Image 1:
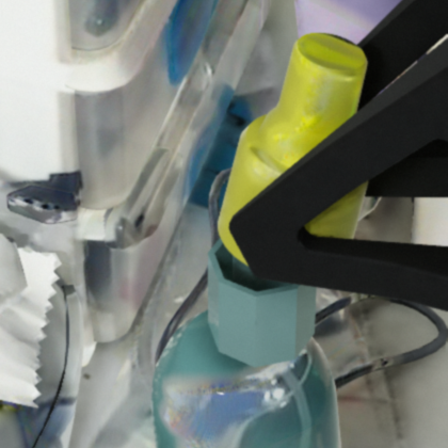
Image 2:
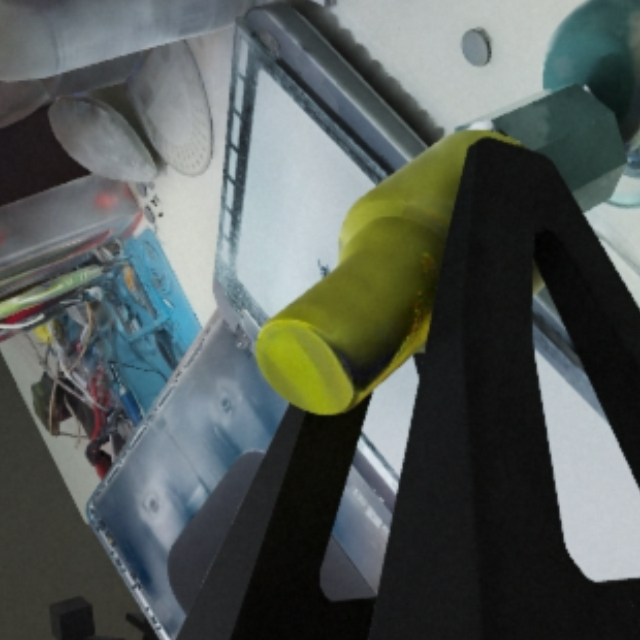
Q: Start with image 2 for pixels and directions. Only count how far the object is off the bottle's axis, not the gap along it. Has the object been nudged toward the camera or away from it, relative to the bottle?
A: Toward it
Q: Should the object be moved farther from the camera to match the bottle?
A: Yes
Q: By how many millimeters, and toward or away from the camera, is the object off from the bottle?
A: 2.7 mm toward the camera.
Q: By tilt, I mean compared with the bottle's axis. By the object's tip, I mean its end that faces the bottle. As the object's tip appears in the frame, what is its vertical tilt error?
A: Tip tilted up
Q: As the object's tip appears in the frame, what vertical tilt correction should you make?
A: Tip tilted down
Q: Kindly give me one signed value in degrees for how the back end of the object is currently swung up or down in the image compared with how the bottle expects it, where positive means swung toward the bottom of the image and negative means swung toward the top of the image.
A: +8°
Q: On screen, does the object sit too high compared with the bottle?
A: No
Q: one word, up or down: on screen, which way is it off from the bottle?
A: down
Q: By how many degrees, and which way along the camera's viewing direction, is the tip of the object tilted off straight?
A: 11° away from the camera
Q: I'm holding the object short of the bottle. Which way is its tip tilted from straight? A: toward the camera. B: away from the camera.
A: B
